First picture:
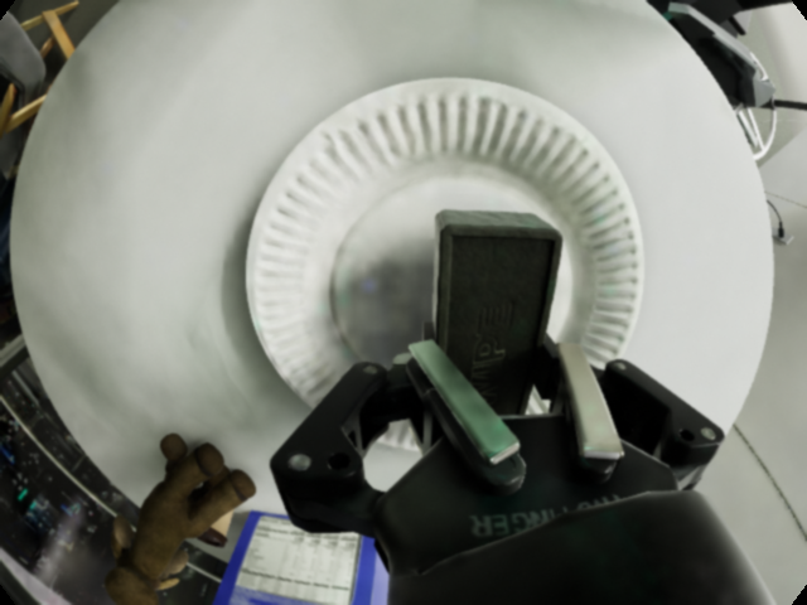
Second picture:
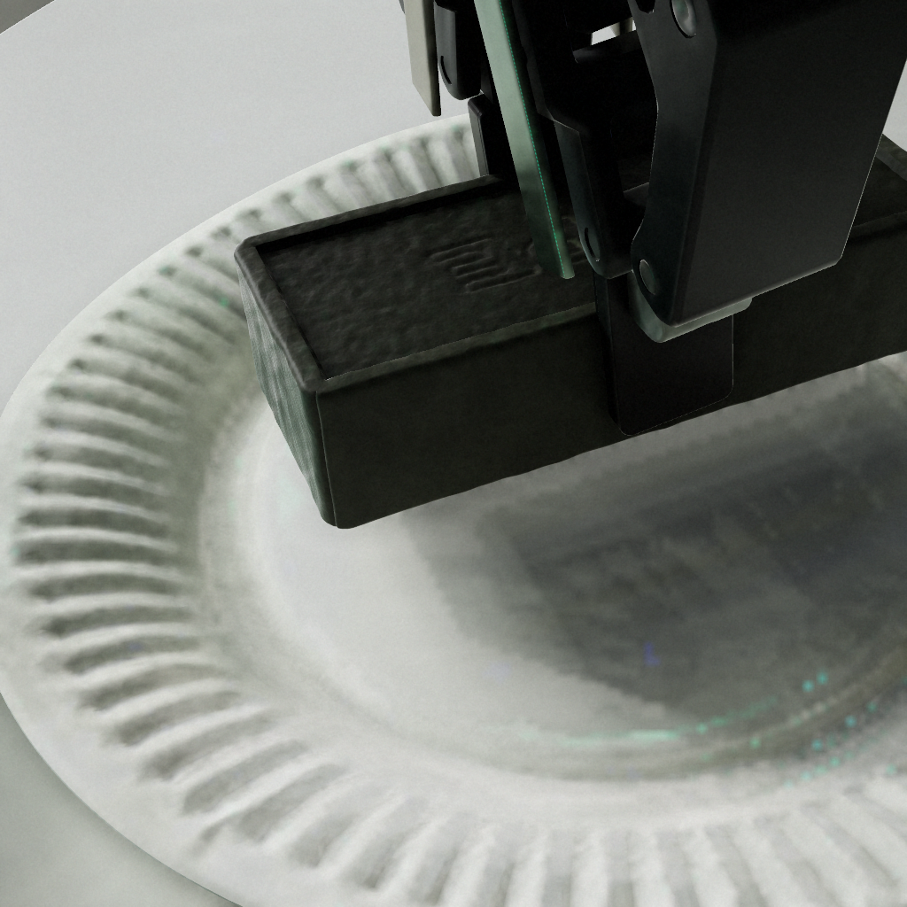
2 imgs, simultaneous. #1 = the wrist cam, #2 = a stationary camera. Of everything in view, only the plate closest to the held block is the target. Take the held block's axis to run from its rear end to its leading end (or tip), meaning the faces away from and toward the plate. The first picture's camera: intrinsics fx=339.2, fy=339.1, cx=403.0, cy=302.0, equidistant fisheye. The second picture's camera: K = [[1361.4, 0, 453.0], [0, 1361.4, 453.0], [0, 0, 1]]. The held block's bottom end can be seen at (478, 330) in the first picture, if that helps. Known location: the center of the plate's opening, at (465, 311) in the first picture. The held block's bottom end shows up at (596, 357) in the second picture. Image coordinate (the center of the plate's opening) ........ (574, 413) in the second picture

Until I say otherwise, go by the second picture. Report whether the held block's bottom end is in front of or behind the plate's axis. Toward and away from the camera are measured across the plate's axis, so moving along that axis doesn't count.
behind
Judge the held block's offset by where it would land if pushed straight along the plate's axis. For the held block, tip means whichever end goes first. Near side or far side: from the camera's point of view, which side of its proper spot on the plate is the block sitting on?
Far side
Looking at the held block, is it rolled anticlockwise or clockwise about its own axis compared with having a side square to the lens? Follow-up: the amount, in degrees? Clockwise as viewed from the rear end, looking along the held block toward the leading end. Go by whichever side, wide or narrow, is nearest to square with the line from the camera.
anticlockwise, 28°
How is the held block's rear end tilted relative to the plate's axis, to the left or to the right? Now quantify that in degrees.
0°
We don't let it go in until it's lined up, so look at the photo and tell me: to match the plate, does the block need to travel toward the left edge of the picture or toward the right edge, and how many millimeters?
Toward the left edge, 4 mm
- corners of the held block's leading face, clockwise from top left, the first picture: (434, 208), (539, 212), (504, 413), (427, 415)
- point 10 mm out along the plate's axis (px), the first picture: (467, 320)
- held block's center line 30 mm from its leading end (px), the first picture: (488, 364)
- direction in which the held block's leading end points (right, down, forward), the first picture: [0.04, -0.45, 0.89]
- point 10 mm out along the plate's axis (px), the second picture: (575, 373)
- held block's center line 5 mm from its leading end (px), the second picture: (596, 336)
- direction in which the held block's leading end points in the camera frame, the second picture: [0.05, 0.73, 0.69]
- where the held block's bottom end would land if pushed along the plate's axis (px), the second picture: (595, 381)
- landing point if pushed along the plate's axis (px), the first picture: (476, 324)
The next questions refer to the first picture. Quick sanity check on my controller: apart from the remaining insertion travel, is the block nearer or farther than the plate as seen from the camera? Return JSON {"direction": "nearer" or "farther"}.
{"direction": "farther"}
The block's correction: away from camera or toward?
Toward the camera.
